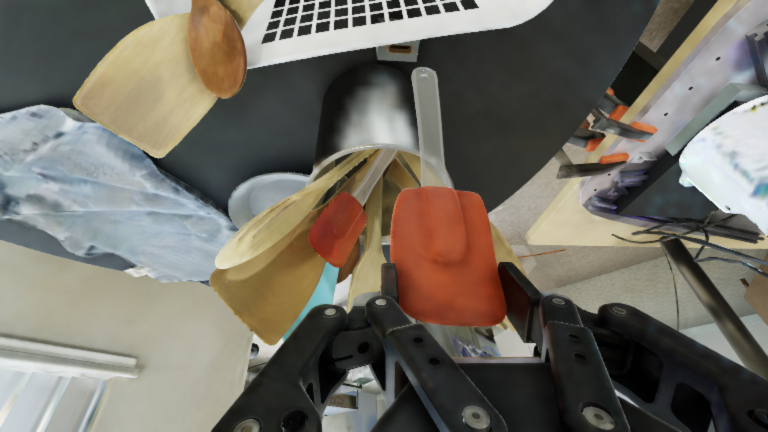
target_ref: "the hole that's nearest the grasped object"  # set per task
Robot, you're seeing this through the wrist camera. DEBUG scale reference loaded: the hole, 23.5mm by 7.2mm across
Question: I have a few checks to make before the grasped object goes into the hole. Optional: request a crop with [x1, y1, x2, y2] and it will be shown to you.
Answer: [360, 20, 460, 120]
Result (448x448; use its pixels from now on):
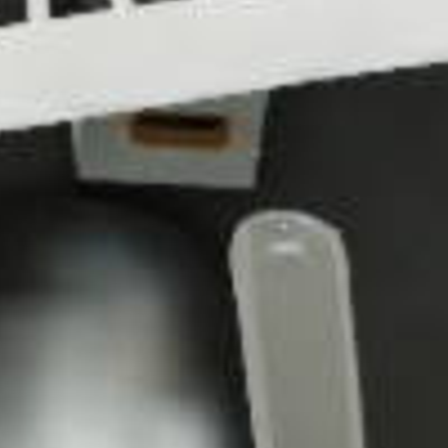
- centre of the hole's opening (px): (180, 131)
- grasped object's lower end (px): (282, 219)
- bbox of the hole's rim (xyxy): [129, 112, 230, 149]
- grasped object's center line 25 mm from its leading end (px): (289, 276)
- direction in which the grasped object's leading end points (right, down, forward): [0.02, -0.76, 0.64]
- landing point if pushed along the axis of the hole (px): (260, 144)
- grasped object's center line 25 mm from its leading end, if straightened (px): (300, 279)
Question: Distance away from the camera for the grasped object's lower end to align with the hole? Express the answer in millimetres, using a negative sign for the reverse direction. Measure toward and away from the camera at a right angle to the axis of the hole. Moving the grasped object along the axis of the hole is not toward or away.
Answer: -9
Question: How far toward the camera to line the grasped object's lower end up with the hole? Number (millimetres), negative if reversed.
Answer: 9
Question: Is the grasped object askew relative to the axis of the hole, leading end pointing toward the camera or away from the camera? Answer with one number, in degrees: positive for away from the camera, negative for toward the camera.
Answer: 3
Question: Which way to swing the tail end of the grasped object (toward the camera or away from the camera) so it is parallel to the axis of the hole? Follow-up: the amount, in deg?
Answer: away, 3°
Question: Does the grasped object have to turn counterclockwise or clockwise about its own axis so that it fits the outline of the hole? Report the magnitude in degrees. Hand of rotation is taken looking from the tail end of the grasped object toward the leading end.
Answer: clockwise, 2°
